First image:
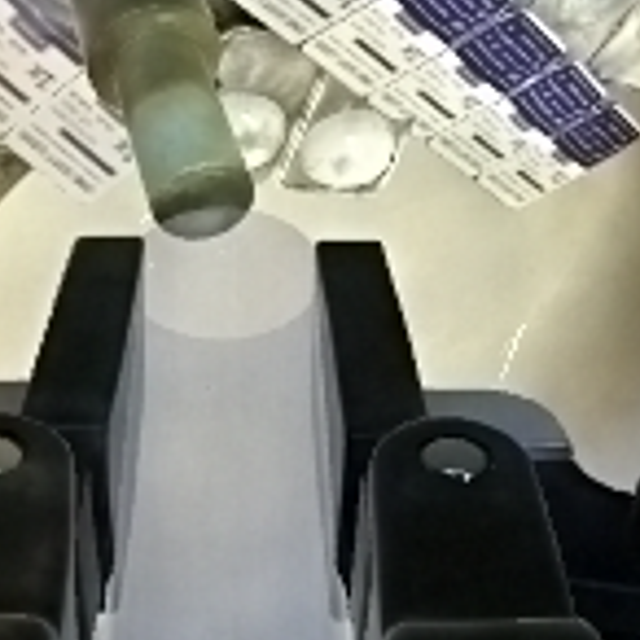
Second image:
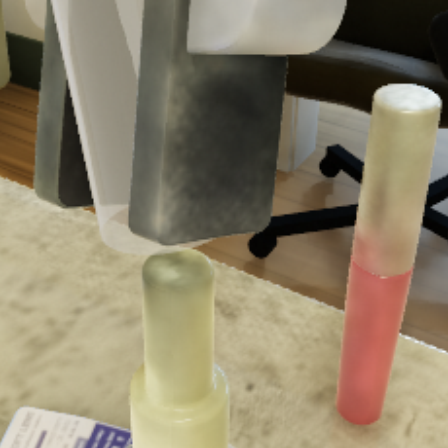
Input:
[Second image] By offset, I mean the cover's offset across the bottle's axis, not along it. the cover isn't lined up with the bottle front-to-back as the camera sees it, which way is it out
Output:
forward, toward the camera
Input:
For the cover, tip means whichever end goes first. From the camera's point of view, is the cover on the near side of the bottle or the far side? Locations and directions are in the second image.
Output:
The near side.
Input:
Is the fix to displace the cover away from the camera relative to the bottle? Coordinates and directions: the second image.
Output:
Yes
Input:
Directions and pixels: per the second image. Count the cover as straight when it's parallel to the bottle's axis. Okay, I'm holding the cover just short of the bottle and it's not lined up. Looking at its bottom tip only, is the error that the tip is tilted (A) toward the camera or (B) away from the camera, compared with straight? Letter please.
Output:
A
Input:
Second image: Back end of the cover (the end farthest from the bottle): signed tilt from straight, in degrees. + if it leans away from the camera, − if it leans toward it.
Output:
10°
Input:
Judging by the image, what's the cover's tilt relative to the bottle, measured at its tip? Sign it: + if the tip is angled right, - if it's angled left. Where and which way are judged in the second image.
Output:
8°
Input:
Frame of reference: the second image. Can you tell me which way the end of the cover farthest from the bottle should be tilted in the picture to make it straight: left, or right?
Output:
Right
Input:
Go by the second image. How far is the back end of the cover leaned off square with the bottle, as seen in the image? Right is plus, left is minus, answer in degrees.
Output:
-8°
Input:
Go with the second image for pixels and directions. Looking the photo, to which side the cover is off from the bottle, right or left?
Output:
Left
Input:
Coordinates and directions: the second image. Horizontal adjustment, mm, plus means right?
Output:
2 mm
